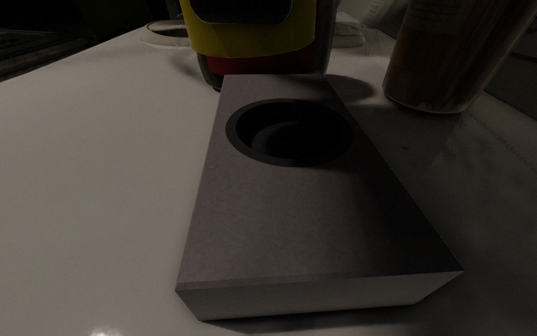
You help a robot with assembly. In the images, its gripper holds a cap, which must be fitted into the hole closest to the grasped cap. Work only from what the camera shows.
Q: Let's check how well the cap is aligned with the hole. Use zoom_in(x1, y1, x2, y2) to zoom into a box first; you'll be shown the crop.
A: zoom_in(170, 0, 450, 280)
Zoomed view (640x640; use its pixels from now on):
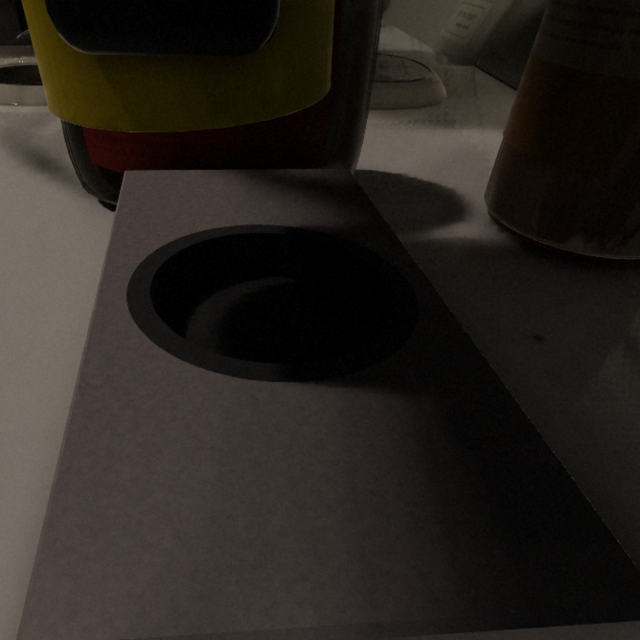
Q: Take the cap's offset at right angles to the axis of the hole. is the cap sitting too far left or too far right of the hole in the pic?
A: too far left
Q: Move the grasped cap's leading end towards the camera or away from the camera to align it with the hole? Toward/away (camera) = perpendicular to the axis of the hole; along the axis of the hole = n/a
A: Towards
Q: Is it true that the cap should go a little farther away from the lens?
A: No
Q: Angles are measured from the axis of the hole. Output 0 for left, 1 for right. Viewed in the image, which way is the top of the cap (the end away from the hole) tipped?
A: 0
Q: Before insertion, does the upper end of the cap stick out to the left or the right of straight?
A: left
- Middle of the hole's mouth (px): (270, 286)
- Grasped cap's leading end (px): (189, 91)
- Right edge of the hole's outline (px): (390, 289)
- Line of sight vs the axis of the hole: 59 degrees
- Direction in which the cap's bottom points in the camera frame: [0.05, 0.74, 0.68]
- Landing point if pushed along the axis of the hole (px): (195, 278)
